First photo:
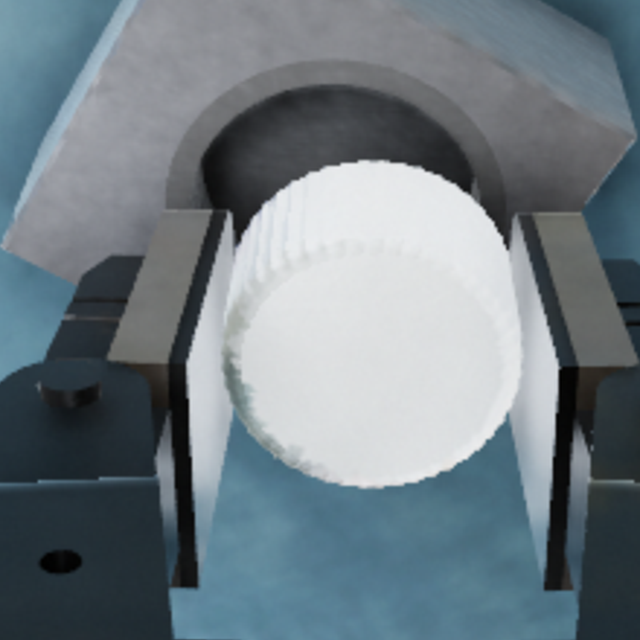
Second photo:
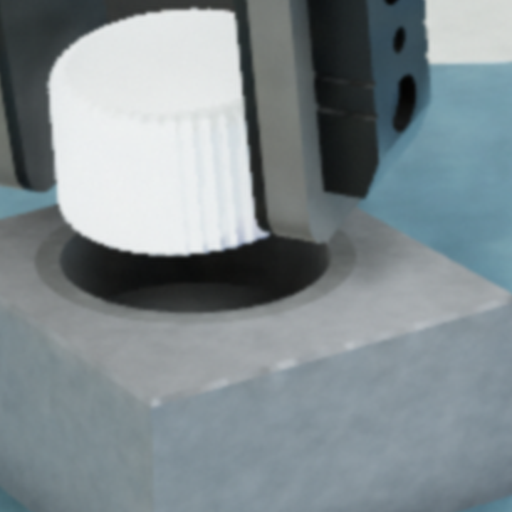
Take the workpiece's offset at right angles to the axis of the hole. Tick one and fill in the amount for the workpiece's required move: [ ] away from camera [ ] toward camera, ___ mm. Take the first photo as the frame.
Toward camera, 6.2 mm
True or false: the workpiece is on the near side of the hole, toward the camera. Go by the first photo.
False
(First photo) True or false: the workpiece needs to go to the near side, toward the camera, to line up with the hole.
True
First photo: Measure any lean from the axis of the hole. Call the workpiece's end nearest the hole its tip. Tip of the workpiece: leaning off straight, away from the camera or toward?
Away
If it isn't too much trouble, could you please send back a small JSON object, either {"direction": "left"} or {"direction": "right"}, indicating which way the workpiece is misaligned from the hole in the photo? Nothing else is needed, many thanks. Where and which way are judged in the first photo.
{"direction": "right"}
